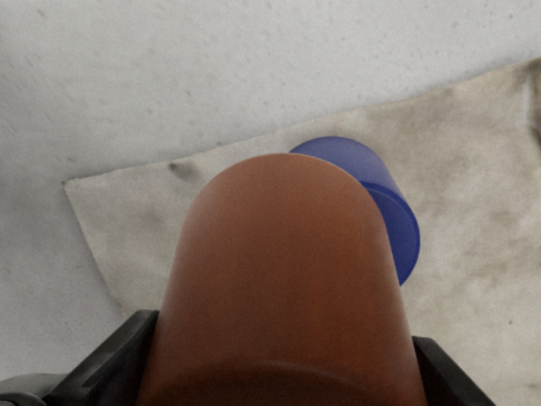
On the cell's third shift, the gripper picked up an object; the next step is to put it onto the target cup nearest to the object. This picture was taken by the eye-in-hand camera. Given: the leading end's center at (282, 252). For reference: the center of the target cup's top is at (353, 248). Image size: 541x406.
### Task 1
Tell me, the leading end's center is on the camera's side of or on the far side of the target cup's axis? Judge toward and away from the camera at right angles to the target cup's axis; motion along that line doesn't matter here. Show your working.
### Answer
Leading end at (282, 252), target cup at (353, 248)
Gap along the axis ≈ 6.2 mm
Pushed straight on, it lands at (282, 246)
Its miss has a component of 18.3 px towards the camera
Scale that way ≈ 2.35 px/mm
Offset = 18.3 / 2.35 = 7.8 mm
So: camera's side

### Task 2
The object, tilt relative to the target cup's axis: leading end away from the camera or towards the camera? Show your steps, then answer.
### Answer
Leading end at (282, 252)
50 mm back along its center line: (281, 347)
If it were straight, that would be at (281, 329)
The difference has a component of 18.6 px away from the camera
At about 3.56 px/mm, that's 18.6 / 3.56 = 5.2 mm
Its back end leans asin(5.2 / 50) = 6° that way, so its leading end points towards the camera
So: towards

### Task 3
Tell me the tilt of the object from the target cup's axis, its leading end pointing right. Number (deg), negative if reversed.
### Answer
2
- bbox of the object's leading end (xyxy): [182, 151, 385, 334]
